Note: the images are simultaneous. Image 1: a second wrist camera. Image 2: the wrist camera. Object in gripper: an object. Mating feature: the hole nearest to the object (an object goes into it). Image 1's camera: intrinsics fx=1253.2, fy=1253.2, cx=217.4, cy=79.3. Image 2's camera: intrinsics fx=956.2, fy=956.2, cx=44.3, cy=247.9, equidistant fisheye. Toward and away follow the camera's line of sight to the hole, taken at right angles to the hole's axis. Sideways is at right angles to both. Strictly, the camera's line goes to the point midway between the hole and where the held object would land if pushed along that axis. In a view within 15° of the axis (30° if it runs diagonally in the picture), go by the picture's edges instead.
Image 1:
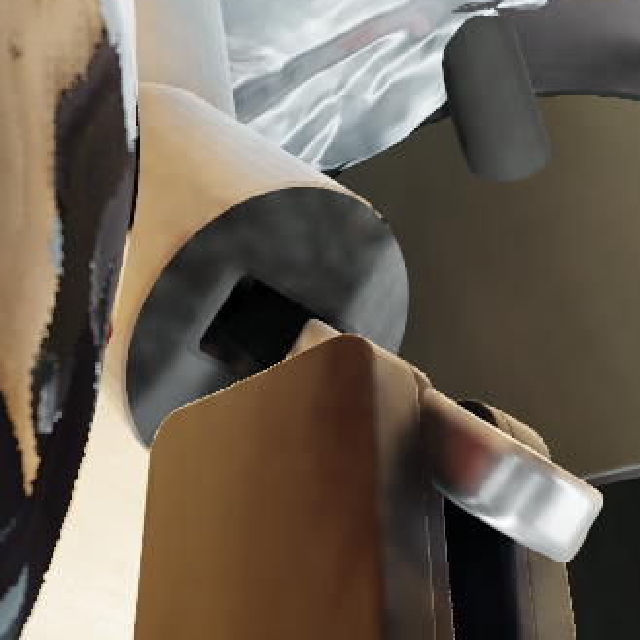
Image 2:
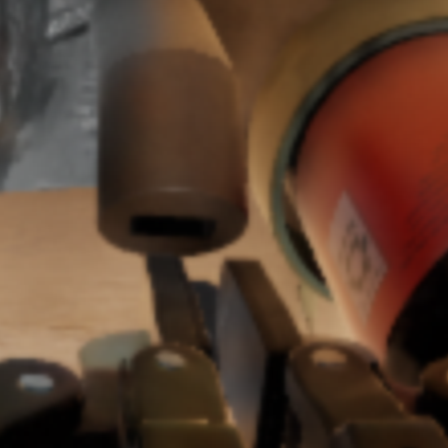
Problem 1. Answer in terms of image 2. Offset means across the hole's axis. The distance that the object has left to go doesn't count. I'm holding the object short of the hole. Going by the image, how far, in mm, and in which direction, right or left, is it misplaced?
3.3 mm, right
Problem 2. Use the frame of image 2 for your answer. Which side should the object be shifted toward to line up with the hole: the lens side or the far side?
the lens side
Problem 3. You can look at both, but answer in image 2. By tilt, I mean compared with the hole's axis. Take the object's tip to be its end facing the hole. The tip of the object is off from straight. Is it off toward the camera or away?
toward
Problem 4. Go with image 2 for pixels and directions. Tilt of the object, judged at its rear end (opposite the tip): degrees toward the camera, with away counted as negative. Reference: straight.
-5°
